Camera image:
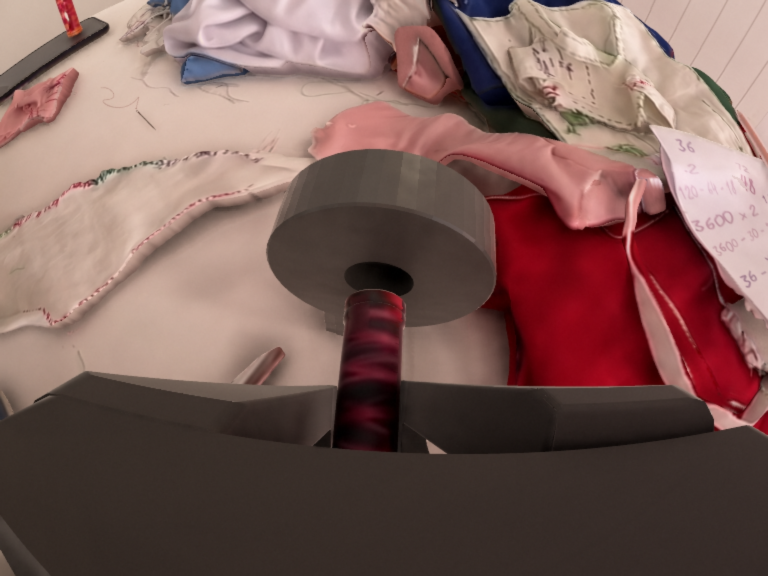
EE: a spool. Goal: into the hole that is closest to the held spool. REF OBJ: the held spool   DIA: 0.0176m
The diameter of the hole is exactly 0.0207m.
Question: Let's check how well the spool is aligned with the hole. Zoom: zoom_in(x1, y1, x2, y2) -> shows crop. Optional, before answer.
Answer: zoom_in(190, 240, 470, 520)
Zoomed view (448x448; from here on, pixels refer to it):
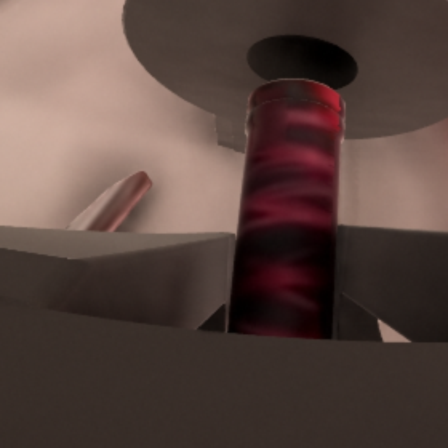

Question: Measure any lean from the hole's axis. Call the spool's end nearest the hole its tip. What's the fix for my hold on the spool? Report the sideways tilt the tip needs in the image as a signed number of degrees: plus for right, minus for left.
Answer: 3.8°

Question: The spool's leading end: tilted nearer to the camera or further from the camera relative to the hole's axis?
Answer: Further

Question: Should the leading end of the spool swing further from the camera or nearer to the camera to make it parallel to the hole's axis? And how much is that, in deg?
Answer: Nearer, 2.5°

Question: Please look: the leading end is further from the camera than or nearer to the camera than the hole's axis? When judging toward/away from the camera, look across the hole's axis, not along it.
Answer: Further
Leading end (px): (297, 100)
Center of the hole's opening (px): (302, 65)
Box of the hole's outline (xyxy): [246, 34, 358, 92]
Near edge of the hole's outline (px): (306, 36)
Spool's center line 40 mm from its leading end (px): (280, 321)
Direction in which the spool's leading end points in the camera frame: [0.06, -0.86, 0.51]
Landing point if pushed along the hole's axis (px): (301, 69)
